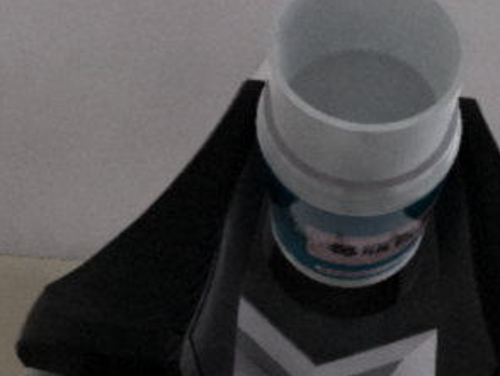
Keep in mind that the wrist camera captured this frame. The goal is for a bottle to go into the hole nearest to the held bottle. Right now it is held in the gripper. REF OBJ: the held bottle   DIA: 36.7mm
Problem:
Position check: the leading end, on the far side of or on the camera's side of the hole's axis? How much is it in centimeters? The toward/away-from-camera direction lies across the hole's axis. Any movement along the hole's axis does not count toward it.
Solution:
far side, 0.23 cm

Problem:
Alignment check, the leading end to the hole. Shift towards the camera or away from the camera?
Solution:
towards

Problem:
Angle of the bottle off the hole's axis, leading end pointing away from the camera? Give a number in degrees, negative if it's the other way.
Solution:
-1
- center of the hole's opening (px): [345, 238]
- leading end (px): [347, 216]
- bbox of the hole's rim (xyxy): [262, 164, 425, 318]
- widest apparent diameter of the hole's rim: 164 px
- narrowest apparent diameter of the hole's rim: 153 px
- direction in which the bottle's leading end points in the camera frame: [-0.05, 0.54, 0.84]
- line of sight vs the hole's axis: 20 degrees
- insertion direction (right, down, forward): [-0.11, 0.52, 0.85]
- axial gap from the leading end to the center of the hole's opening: 0.92 cm
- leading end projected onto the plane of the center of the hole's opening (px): [344, 229]
